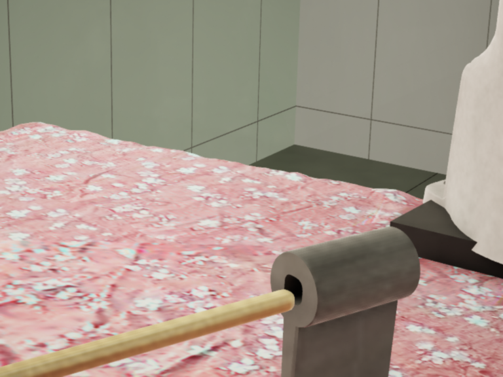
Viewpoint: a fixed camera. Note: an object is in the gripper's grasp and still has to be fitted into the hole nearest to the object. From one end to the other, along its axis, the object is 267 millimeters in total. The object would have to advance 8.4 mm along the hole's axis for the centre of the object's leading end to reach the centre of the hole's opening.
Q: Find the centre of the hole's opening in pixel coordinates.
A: (293, 289)

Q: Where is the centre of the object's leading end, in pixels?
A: (291, 298)

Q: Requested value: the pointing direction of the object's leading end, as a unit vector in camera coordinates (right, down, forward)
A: [0.81, -0.17, 0.56]

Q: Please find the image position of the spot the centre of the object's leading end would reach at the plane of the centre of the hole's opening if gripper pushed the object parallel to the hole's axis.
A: (310, 293)

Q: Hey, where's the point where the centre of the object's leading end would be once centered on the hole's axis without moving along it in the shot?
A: (274, 295)

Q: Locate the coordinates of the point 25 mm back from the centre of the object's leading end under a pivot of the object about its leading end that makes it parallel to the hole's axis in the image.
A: (230, 315)

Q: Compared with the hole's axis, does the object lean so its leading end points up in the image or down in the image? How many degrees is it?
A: up, 0.2 degrees

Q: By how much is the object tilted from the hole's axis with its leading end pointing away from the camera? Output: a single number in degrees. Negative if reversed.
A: -0.3

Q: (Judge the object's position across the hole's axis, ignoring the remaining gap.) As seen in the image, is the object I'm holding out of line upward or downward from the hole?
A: downward

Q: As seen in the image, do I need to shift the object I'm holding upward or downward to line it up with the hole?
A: upward

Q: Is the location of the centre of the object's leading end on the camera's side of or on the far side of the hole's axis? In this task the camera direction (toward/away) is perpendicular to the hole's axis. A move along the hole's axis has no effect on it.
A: camera's side

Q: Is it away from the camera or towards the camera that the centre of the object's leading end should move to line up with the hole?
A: away
